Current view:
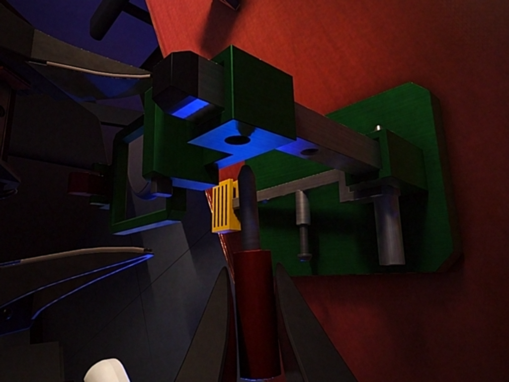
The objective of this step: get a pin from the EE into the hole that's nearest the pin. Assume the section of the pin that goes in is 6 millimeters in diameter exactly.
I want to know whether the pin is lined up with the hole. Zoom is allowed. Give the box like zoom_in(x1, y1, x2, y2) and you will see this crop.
zoom_in(160, 100, 320, 260)
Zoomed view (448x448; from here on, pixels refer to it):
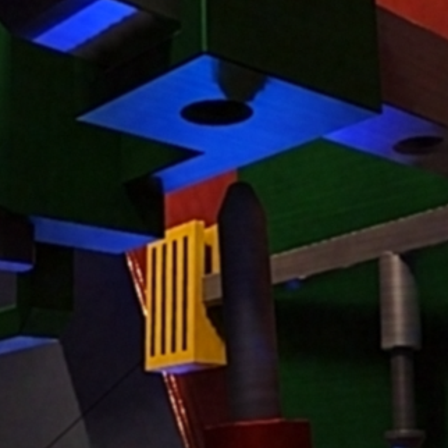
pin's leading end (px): [239, 184]
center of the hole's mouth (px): [216, 111]
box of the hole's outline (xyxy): [187, 100, 245, 121]
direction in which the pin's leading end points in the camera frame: [-0.07, -0.97, 0.24]
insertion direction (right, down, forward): [-0.04, -0.97, 0.22]
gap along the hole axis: 7 mm
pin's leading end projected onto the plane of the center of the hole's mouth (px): [237, 128]

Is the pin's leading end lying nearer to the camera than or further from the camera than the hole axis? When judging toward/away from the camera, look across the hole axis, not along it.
further

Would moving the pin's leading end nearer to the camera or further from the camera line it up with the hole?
nearer

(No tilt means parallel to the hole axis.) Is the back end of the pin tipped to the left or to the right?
right

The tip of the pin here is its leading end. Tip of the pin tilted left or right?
Left
